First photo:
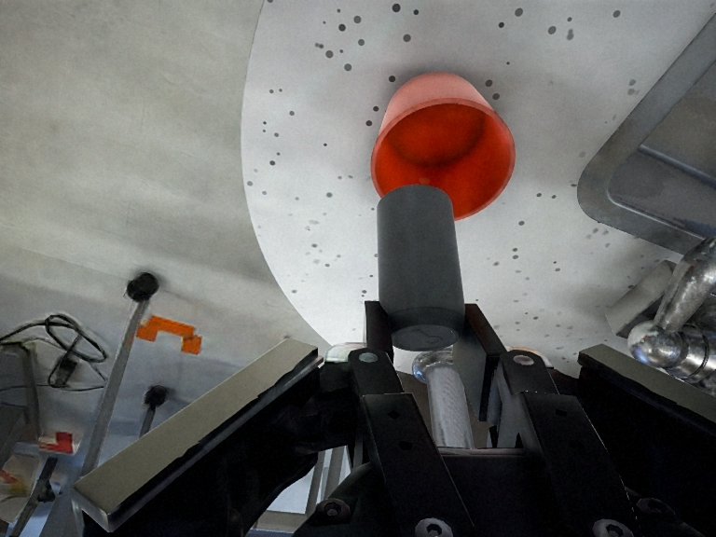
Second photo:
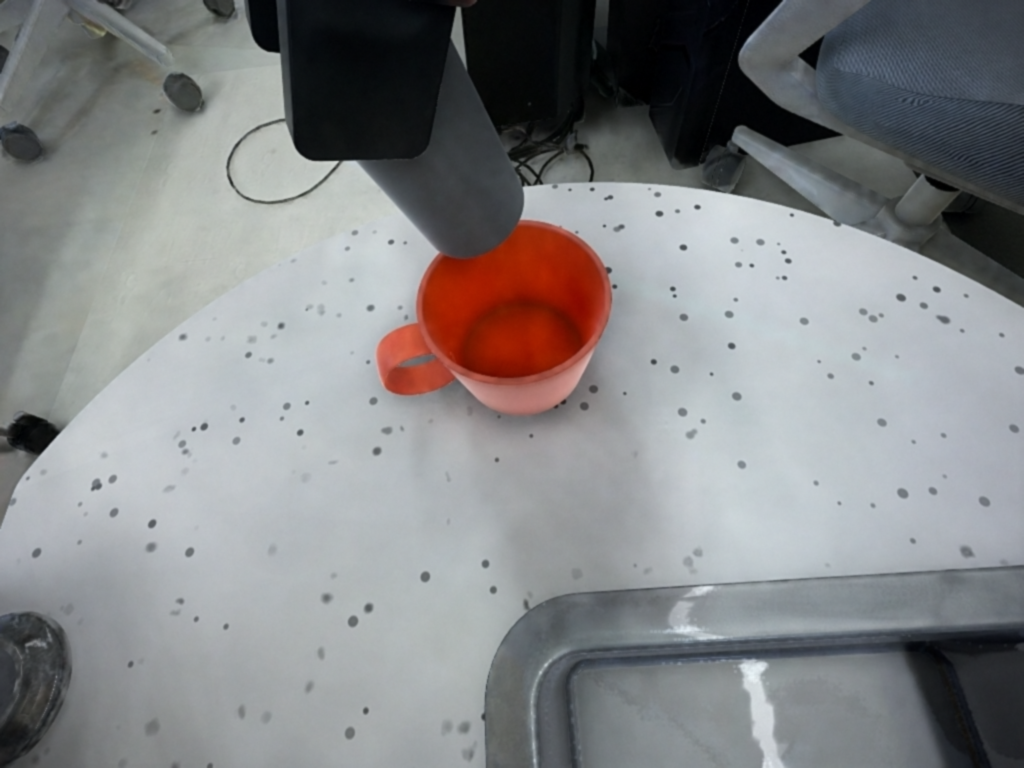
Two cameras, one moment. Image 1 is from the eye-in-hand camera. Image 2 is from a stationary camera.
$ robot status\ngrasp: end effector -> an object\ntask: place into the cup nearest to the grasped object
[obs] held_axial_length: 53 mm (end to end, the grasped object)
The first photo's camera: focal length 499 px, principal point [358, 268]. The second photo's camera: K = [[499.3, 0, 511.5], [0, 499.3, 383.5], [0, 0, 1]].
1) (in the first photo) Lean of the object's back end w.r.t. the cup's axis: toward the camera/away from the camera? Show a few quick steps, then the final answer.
If it were straight, the object would be seen about 37° from end-on
It's seen about 52° from end-on
Its back end leans 52 - 37 = 15° away from the camera, so its leading end points toward the camera
Final answer: Away

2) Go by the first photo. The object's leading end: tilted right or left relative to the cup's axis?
Right
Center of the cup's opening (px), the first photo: [442, 167]
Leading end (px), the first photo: [413, 205]
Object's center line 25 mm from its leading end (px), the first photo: [418, 262]
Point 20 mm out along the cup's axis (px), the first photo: [447, 196]
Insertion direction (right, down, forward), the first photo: [0.03, -0.69, 0.72]
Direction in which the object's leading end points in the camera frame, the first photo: [0.00, -0.86, 0.51]
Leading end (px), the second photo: [475, 213]
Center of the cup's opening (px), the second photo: [512, 294]
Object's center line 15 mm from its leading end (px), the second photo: [450, 177]
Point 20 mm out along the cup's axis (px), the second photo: [504, 249]
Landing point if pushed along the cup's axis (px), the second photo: [487, 267]
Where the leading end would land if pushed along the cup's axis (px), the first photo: [410, 172]

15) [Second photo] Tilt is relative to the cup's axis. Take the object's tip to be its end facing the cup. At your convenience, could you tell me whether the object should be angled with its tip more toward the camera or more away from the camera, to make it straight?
Toward
